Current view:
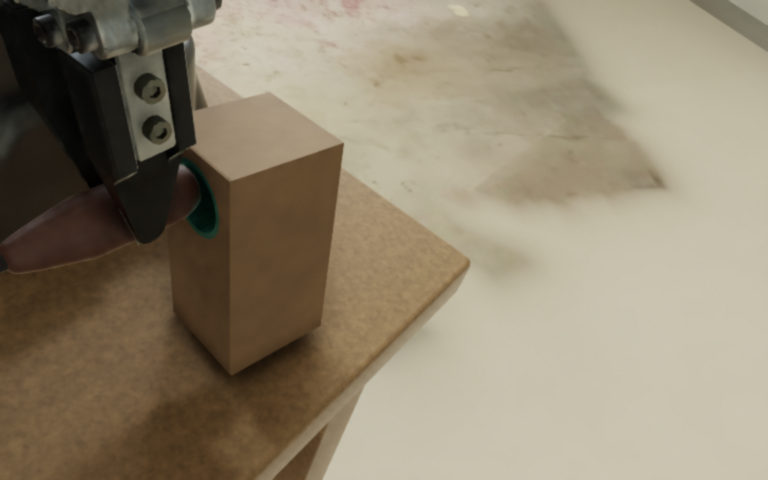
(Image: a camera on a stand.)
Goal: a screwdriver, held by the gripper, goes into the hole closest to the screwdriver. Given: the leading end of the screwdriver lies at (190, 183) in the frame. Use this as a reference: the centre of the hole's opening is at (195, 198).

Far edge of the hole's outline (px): (181, 203)
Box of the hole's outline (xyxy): [175, 163, 215, 233]
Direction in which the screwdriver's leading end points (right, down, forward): [0.65, -0.41, 0.64]
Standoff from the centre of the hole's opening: 1.5 mm
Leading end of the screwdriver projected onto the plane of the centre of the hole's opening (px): (194, 182)
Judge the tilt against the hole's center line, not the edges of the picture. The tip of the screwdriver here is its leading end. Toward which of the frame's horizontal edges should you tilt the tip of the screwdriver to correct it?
Toward the bottom edge
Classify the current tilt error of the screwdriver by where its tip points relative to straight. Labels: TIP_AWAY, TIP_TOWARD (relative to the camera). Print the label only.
TIP_AWAY
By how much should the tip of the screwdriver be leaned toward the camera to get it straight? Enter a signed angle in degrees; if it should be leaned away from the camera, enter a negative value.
2.7°
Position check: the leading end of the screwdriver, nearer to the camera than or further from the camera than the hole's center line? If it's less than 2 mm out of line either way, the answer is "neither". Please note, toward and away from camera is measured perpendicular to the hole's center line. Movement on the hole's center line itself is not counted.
Nearer
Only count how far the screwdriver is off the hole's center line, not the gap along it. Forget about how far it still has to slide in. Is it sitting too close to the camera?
Yes
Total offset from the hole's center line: 6.1 mm
